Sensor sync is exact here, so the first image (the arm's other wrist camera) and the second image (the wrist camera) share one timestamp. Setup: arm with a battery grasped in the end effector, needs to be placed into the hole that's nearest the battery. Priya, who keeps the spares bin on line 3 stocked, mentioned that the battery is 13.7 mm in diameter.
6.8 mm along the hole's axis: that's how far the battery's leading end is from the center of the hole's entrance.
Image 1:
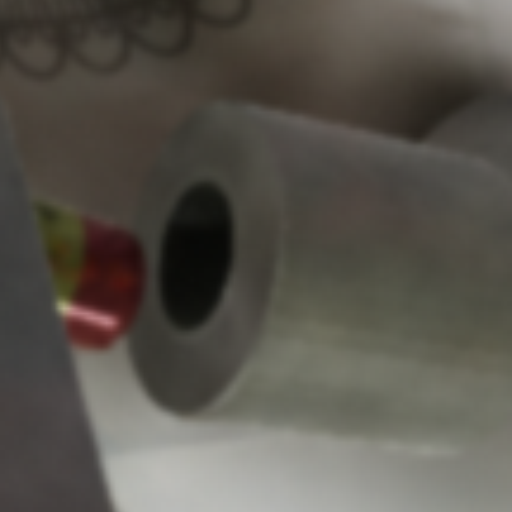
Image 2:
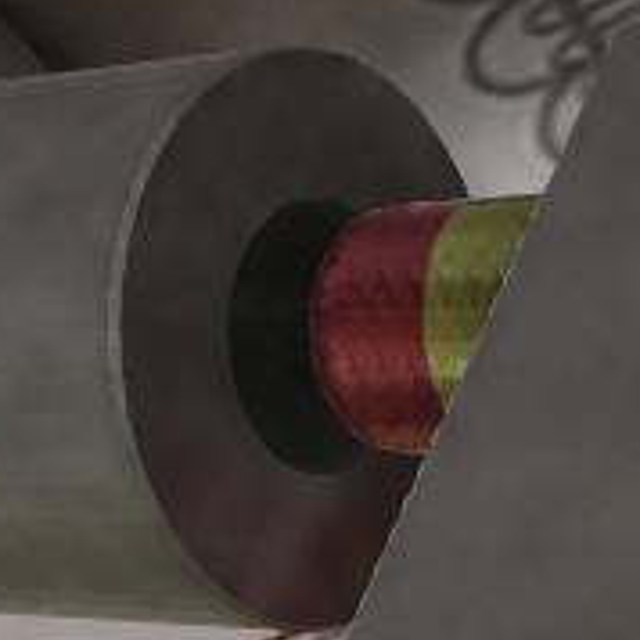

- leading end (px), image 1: (129, 294)
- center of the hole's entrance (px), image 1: (194, 255)
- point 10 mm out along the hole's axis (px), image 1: (113, 240)
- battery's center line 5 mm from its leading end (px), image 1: (88, 282)
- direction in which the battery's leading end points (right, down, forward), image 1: [0.88, 0.32, 0.35]
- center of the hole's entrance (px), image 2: (321, 336)
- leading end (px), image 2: (350, 332)
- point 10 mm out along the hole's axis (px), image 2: (456, 331)
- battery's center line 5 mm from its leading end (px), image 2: (426, 327)
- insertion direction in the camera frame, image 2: [-0.70, 0.06, 0.71]
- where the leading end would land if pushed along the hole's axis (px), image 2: (260, 335)
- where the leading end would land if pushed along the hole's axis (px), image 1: (183, 304)

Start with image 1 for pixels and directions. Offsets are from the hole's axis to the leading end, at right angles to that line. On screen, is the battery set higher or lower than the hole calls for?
lower

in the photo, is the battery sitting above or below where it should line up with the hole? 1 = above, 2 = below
2

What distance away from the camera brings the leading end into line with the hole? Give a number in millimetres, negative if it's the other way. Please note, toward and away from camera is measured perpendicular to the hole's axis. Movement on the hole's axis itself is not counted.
-0.7

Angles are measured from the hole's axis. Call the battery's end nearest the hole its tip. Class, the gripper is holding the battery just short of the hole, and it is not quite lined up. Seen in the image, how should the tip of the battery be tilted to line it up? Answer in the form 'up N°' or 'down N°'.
up 6°

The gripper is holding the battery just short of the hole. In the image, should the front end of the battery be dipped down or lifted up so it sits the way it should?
up

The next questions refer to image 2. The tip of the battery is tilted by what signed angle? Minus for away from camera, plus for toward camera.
+6°

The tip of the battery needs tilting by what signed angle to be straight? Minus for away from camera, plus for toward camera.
-6°
